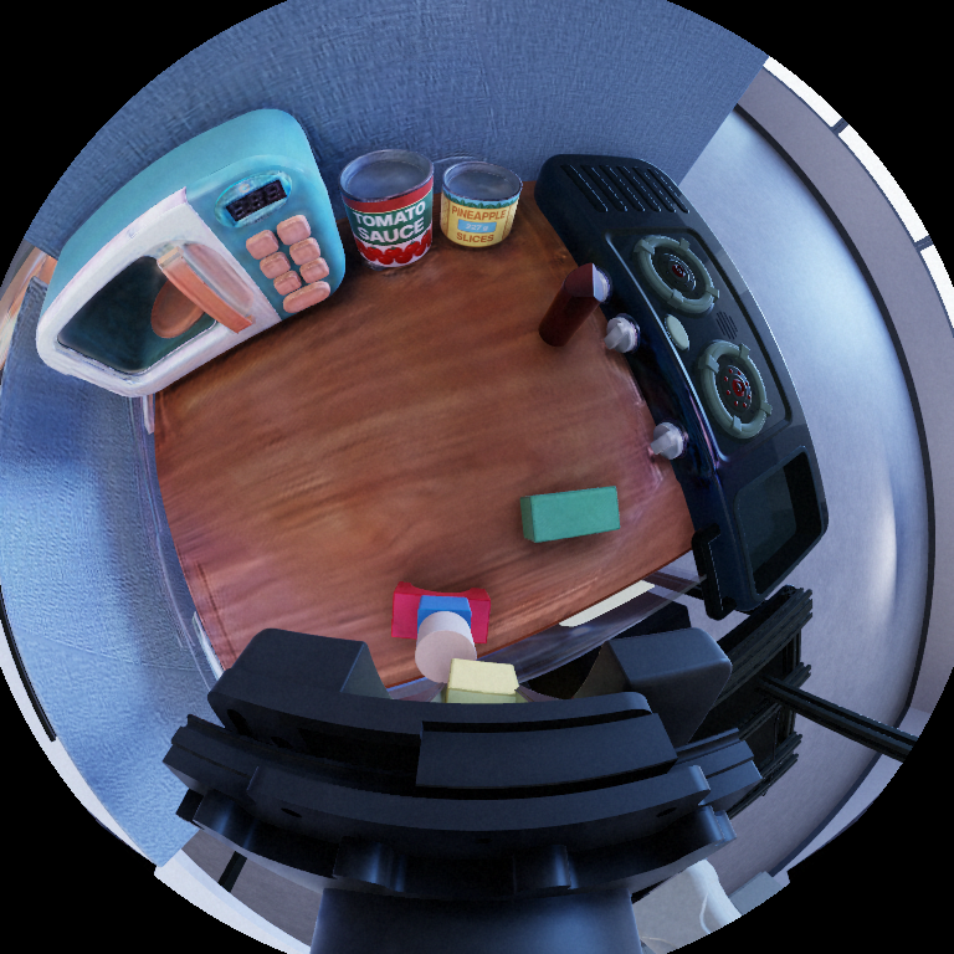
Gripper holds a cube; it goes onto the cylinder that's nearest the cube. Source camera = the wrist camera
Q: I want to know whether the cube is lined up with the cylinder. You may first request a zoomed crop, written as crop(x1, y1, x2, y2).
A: crop(370, 580, 600, 810)
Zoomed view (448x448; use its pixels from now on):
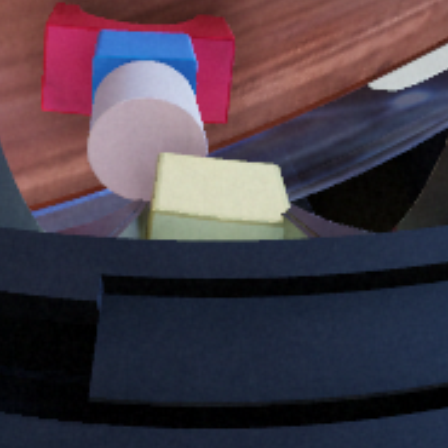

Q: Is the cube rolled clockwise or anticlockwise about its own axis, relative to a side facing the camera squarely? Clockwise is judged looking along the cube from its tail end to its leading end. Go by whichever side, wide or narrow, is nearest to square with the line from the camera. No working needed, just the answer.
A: clockwise

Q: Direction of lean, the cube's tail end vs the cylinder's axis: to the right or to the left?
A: left

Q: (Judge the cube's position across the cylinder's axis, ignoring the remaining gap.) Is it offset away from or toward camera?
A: Away

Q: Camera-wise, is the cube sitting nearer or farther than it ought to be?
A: farther

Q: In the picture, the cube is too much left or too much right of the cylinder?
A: Too much right

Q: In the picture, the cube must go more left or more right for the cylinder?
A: More left

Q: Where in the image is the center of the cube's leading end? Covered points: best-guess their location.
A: (210, 212)

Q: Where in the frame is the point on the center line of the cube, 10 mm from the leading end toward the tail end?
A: (210, 233)

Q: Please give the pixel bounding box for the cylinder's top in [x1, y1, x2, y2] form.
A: [86, 97, 207, 202]

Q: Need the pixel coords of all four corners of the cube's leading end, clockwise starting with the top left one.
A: (156, 149), (280, 162), (260, 267), (143, 256)

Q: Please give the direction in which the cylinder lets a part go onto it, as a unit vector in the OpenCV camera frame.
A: [-0.11, 0.08, 0.99]

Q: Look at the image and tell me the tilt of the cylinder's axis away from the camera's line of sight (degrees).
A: 25

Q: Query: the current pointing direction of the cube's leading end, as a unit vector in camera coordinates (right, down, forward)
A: [0.00, 0.07, 1.00]

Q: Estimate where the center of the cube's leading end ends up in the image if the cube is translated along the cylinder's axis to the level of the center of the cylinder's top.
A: (207, 201)

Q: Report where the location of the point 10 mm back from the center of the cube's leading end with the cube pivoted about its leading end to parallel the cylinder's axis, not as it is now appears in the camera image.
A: (215, 233)

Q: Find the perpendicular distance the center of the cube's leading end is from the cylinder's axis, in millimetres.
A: 20.3
